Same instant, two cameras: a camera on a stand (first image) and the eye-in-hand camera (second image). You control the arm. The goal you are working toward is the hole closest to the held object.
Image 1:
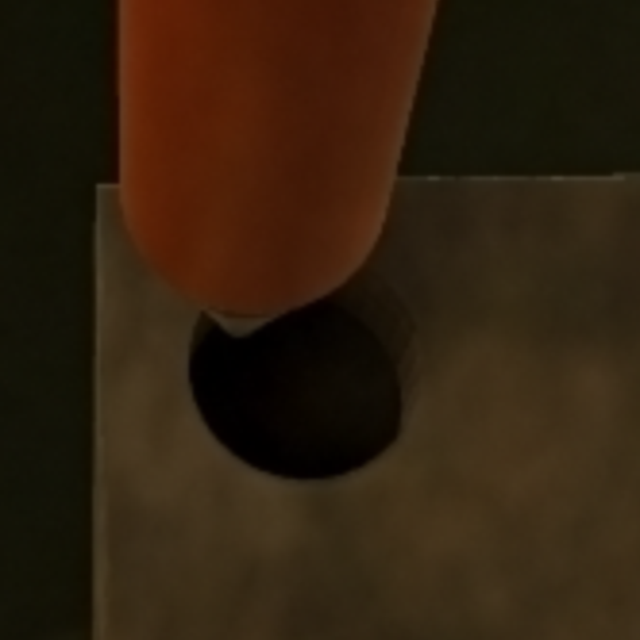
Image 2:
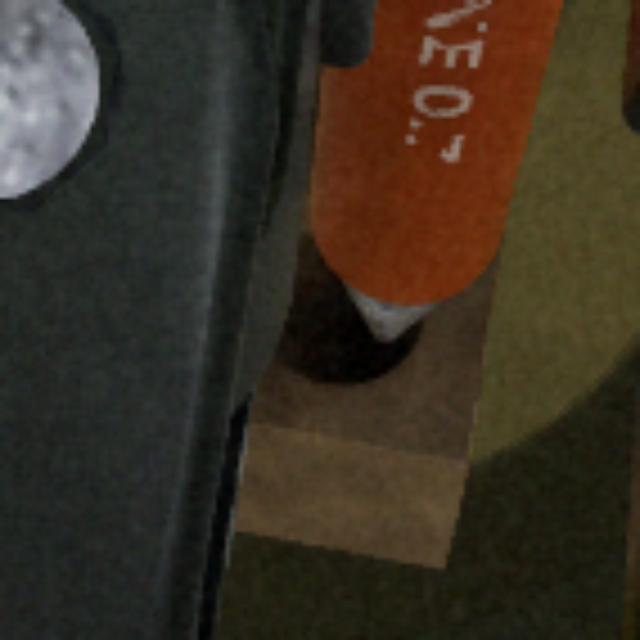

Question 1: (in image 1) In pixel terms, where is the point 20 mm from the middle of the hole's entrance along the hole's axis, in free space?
(333, 288)
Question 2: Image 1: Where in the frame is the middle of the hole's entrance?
(306, 364)
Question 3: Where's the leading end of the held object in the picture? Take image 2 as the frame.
(384, 332)
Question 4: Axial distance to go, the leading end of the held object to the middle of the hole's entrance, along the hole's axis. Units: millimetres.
1.1 mm
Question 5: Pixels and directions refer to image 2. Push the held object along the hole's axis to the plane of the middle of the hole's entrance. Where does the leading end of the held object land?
(383, 338)
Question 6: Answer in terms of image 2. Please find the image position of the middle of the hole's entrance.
(339, 302)
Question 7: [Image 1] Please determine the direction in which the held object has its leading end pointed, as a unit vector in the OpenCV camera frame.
[-0.07, 0.23, 0.97]
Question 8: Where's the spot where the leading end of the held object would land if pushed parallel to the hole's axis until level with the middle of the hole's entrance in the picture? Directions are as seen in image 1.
(237, 326)
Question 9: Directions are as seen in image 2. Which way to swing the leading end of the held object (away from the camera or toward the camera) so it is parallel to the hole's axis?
Toward
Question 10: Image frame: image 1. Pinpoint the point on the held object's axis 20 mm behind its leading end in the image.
(252, 205)
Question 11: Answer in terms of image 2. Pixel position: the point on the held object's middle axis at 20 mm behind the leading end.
(403, 227)
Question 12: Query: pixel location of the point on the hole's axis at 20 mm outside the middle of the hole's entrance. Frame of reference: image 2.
(355, 170)
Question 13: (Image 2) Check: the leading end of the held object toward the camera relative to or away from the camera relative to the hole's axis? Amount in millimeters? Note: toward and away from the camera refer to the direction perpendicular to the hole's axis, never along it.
2.2 mm toward
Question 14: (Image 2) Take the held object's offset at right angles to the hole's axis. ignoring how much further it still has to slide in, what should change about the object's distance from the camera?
make it farther
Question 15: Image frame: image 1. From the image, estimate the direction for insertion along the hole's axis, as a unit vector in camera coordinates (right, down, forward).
[-0.08, 0.14, 0.99]
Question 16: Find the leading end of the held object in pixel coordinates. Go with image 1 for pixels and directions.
(238, 322)
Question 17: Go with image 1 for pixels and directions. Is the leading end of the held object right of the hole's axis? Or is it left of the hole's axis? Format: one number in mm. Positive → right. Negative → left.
-3.5
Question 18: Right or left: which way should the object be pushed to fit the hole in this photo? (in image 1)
It should be pushed to the right.
